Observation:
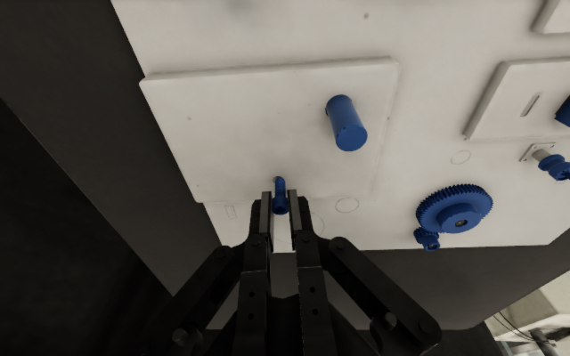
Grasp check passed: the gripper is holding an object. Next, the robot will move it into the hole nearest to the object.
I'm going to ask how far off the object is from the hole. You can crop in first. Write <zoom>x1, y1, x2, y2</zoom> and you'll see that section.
<zoom>250, 140, 350, 240</zoom>
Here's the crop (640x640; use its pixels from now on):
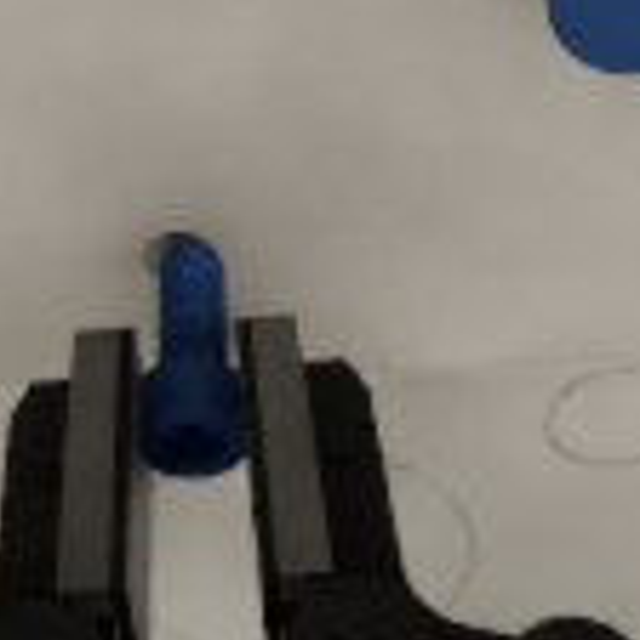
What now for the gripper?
Tilt the object's back end 2 degrees to the near side, pivoting on its leading end. Shift the object 1.7 mm left and 2.2 mm to the far side. Then slide it straight in.
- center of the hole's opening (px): (178, 259)
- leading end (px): (192, 265)
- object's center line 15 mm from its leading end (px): (192, 356)
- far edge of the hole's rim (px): (178, 285)
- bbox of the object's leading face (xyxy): [158, 241, 225, 288]
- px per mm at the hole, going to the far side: 5.8
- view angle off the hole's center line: 43 degrees
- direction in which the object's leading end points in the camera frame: [-0.02, -0.70, 0.72]
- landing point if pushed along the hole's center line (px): (192, 247)
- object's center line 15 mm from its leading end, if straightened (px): (189, 353)
